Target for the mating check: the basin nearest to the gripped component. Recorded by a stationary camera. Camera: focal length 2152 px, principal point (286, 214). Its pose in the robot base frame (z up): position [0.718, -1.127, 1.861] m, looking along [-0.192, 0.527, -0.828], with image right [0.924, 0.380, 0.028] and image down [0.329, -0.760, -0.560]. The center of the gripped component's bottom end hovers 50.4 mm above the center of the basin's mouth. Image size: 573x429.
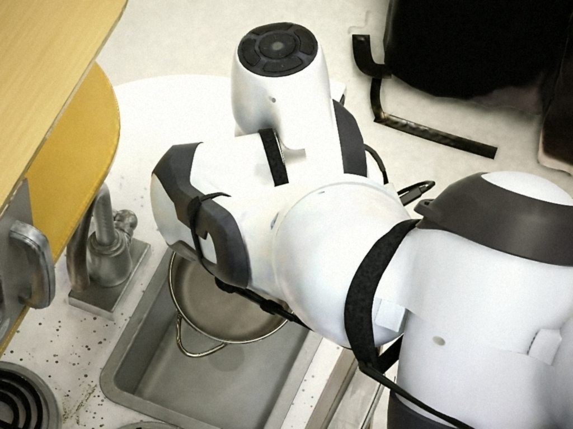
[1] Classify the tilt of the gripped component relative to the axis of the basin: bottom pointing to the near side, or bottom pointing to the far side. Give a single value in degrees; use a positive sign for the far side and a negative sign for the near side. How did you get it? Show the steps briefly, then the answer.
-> If it were straight, the gripped component would be seen about 32° from end-on
It's seen about 12° from end-on
Its tail end leans 32 - 12 = 20° to the near side, so its bottom points to the far side
=> 20

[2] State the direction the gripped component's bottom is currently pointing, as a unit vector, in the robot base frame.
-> [-0.18, 0.30, -0.94]

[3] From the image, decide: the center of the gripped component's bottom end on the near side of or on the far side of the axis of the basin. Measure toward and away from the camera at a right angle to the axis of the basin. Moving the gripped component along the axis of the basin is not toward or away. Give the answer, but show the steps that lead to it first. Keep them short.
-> Bottom at (232, 290), basin at (228, 323)
Gap along the axis ≈ 50.4 mm
Pushed straight in, it lands at (232, 316)
Its miss has a component of 6.7 px to the far side
Scale that way ≈ 0.85 px/mm
Offset = 6.7 / 0.85 = 7.9 mm
=> far side

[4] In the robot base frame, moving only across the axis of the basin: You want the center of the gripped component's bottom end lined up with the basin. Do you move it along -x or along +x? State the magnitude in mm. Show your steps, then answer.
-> Move right ≈ -4.3 mm, along [0.92, 0.38, 0.00]
Move to the far side ≈ -8.0 mm, along [-0.38, 0.92, 0.00]
x: -4.3 × 0.92 + -8.0 × -0.38 = -0.9 mm
=> 0.9 mm -x

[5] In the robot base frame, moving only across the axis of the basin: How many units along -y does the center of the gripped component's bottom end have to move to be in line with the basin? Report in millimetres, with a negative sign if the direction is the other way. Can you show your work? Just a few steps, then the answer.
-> Move right ≈ -4.3 mm, along [0.92, 0.38, 0.00]
Move to the far side ≈ -8.0 mm, along [-0.38, 0.92, 0.00]
y: -4.3 × 0.38 + -8.0 × 0.92 = -9.0 mm
=> 9.0

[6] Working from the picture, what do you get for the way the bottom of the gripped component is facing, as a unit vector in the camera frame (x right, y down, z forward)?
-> [-0.07, 0.24, 0.97]

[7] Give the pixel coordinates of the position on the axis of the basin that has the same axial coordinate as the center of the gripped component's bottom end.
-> (228, 296)
